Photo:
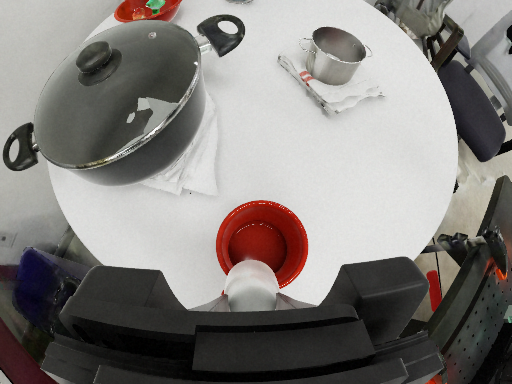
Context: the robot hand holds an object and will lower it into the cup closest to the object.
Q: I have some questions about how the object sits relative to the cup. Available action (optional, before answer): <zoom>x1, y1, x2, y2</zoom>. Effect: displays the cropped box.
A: <zoom>100, 114, 370, 384</zoom>
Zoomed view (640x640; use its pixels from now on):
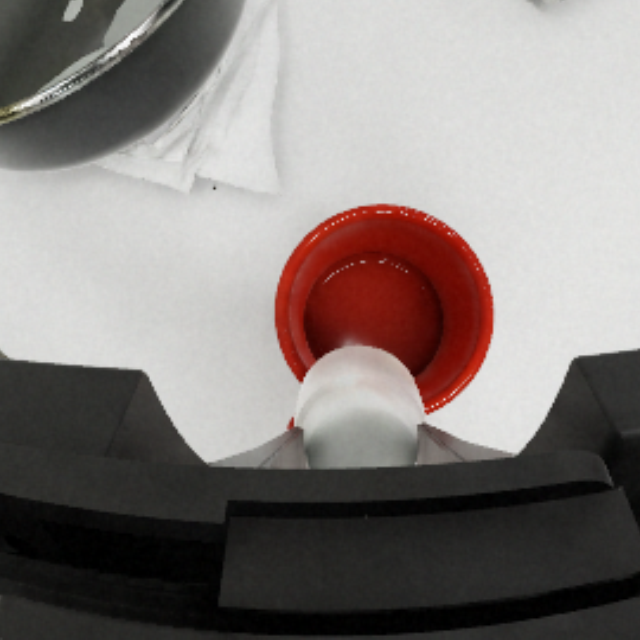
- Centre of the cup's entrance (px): [387, 311]
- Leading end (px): [358, 402]
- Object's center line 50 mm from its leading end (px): [362, 451]
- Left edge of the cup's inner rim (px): [285, 310]
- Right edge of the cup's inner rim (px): [486, 310]
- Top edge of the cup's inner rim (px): [386, 213]
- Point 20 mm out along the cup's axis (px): [392, 308]
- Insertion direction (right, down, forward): [-0.06, 0.28, 0.96]
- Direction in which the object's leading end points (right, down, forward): [-0.04, 0.08, 1.00]
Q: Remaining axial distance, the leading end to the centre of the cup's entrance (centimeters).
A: Can't tell exactly from nearly end-on: about 0.00 to 1.80 cm. A side view would settle it.
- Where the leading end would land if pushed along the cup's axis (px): [357, 399]
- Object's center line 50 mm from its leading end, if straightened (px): [365, 417]
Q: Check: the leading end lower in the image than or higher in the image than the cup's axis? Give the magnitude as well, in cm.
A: Lower, 3.59 cm
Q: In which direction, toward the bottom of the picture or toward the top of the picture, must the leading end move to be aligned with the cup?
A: Up
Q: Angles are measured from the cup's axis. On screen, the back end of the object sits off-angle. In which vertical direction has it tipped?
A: Down
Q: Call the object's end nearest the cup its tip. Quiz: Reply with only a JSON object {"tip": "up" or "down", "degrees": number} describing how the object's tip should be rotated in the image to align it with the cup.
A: {"tip": "down", "degrees": 12.1}
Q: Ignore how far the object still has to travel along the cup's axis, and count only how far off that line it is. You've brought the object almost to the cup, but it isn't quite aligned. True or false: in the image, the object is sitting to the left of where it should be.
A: True
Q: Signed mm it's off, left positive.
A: 12.2 mm
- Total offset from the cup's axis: 3.80 cm
